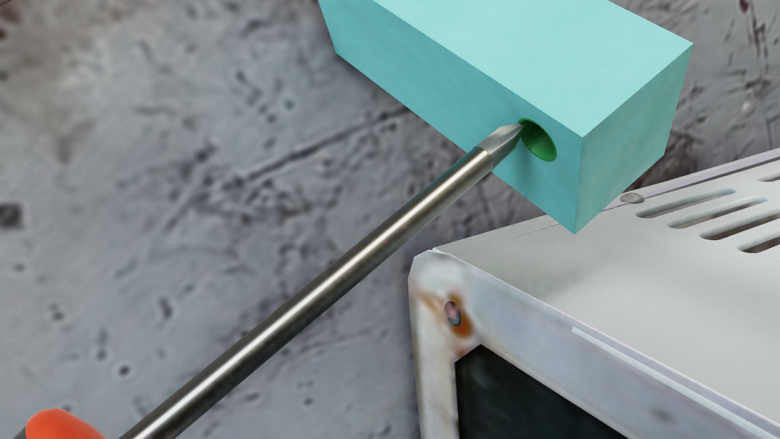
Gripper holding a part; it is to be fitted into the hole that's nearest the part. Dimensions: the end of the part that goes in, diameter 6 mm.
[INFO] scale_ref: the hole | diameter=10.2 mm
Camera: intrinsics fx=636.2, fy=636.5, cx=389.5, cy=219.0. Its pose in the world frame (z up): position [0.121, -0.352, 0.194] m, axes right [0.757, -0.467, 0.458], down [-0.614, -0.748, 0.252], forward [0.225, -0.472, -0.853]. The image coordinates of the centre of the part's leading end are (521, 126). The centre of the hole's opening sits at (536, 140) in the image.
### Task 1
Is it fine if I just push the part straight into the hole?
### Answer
No. Tilt the part's back end 7.3° away from the viewer, pivoting on its leading end. Move the part 4.2 mm toward the bottom of the picture. Then slide it straight in.

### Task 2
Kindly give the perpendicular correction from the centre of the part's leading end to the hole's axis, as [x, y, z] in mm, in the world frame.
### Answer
[0.0, -3.6, 2.2]

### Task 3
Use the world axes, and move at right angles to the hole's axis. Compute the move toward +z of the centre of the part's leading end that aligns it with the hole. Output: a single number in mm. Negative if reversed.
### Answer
2.2

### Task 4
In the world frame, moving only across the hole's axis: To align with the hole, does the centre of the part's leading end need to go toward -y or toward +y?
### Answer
-y

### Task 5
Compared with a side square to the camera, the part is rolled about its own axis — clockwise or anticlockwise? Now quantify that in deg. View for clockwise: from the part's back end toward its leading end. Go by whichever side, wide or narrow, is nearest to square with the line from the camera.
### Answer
31.1° anticlockwise

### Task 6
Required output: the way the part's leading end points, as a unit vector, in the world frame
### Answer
[0.99, -0.06, -0.11]

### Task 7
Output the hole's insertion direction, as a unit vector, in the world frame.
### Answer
[1.00, 0.00, 0.00]
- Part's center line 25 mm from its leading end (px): (438, 195)
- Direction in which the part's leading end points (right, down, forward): [0.73, -0.59, 0.35]
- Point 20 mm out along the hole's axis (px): (467, 198)
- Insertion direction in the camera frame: [0.76, -0.61, 0.23]
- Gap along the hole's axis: 0.6 mm
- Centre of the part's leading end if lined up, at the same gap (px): (534, 142)
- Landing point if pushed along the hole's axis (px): (523, 124)
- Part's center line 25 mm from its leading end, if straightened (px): (433, 198)
